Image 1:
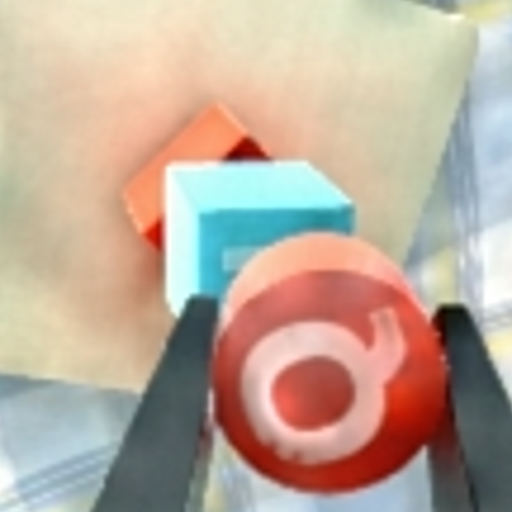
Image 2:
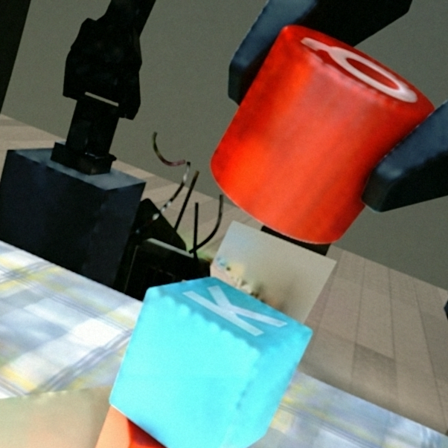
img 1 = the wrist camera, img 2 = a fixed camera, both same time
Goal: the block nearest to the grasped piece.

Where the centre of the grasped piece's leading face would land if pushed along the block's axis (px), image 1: (274, 269)

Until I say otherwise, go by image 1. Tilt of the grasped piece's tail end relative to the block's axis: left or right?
Left

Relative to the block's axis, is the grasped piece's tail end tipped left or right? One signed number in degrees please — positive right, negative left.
-14
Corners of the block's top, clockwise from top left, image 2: (145, 286), (213, 274), (316, 330), (260, 355)
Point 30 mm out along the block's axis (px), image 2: (286, 181)
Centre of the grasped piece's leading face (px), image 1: (319, 330)

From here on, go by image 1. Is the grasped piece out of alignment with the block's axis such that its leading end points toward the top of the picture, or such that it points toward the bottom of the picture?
Down

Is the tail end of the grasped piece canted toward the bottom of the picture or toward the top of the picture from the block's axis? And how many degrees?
Up, 10°
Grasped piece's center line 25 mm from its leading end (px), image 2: (349, 84)
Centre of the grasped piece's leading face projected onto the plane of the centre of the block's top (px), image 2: (228, 311)
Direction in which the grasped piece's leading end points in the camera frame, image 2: [-0.39, 0.71, 0.58]

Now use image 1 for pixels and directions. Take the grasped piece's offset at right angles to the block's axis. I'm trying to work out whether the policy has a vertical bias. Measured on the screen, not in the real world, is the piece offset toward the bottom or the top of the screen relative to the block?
Top
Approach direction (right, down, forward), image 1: [-0.32, -0.41, 0.86]
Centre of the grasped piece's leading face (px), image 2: (276, 196)
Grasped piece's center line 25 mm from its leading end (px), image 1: (328, 379)
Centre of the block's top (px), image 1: (275, 285)
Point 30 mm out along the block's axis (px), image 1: (327, 356)
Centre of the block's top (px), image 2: (233, 309)
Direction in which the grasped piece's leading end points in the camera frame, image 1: [-0.07, -0.26, 0.96]

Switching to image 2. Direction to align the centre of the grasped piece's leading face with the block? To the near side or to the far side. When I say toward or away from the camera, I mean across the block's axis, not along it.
Far side

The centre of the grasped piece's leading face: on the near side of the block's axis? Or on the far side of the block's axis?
Near side

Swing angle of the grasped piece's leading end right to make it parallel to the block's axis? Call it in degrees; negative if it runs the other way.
10

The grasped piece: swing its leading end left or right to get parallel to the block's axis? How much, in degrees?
Right, 10°
